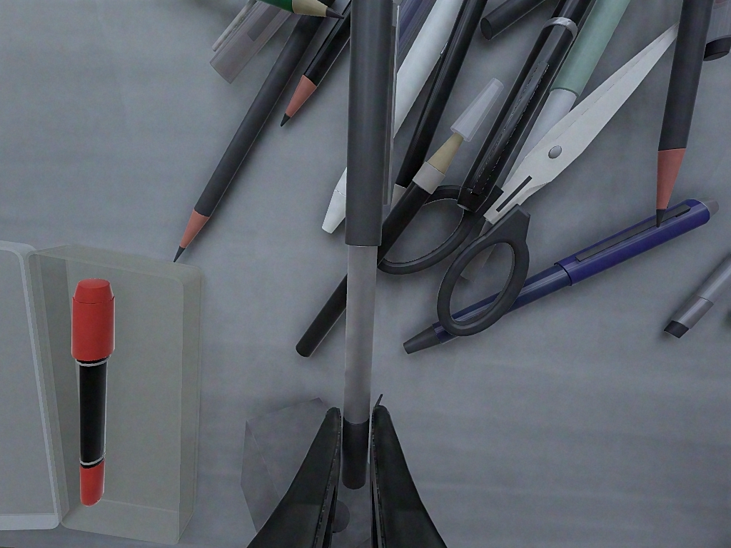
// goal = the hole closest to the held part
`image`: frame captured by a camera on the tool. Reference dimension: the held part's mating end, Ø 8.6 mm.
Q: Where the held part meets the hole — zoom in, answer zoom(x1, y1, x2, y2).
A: zoom(180, 318, 410, 548)
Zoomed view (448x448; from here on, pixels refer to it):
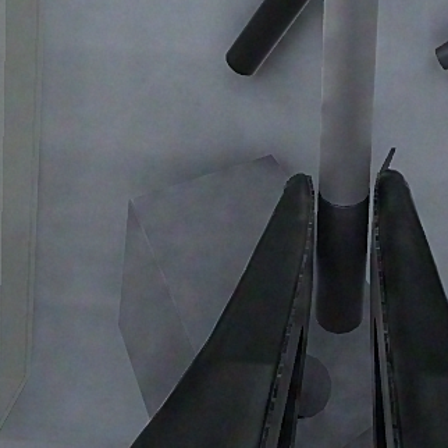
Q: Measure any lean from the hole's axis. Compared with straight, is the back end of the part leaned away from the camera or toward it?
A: Away from the camera
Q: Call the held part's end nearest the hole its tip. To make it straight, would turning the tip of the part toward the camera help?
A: No
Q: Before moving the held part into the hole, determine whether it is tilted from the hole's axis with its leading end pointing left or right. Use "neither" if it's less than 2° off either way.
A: right
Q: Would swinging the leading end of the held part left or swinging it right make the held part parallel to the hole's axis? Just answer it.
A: left
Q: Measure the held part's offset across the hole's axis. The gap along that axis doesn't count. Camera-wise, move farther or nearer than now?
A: Farther
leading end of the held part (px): x=339, y=312
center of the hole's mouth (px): x=301, y=384
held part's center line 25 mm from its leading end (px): x=344, y=181
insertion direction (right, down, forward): [-0.18, 0.94, 0.28]
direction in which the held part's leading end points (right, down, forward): [-0.04, 0.98, 0.20]
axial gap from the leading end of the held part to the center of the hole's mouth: 20.7 mm
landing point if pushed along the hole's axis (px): x=320, y=399
